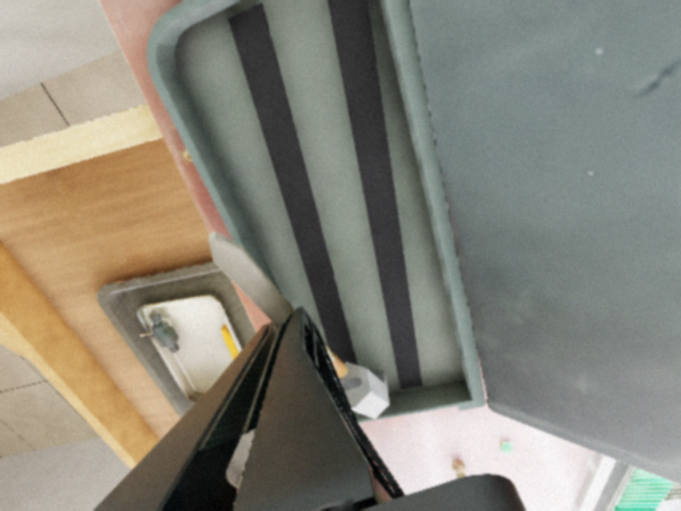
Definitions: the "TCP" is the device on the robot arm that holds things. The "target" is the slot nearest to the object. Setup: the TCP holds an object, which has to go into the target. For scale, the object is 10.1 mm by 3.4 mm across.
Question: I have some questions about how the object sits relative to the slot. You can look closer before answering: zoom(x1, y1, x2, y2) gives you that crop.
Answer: zoom(270, 280, 410, 420)
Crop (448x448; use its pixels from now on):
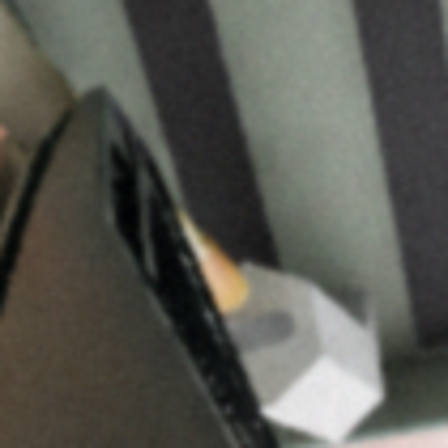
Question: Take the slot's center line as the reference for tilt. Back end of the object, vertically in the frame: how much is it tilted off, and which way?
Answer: 12°, up
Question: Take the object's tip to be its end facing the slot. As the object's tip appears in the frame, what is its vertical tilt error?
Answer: Tip tilted down
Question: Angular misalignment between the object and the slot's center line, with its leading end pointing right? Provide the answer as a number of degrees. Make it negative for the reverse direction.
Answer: 4
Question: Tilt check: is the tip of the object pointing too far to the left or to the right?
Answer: right
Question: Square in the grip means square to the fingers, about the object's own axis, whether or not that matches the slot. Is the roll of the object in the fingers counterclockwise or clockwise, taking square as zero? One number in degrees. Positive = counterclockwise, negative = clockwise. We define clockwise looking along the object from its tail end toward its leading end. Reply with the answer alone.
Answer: 1
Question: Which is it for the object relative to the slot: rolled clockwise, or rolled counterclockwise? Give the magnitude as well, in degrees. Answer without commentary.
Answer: Counterclockwise, 7 deg
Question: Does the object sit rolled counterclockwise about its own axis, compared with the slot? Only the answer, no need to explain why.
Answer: Yes
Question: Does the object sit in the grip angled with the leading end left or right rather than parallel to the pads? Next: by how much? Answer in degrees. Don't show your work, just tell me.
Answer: 0 deg
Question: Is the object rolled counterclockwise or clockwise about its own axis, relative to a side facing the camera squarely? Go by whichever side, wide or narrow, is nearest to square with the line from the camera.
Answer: Clockwise
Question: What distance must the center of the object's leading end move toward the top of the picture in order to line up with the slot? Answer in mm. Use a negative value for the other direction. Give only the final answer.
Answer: -3.8
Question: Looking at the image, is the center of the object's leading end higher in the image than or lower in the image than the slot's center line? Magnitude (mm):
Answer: Higher, 3.8 mm
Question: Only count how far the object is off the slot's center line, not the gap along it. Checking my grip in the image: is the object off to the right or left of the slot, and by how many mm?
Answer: Left, 5.0 mm
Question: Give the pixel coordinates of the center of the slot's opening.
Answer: x=255, y=333
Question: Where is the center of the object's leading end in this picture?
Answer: x=216, y=304
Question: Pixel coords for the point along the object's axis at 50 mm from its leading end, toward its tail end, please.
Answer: x=35, y=105
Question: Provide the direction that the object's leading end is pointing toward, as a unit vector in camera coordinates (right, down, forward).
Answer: [0.37, 0.65, 0.66]
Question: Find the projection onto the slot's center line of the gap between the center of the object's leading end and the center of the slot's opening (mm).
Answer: 1.3 mm
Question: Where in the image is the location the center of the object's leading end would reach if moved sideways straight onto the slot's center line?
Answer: x=252, y=331
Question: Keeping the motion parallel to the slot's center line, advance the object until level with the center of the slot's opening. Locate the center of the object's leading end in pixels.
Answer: x=219, y=306
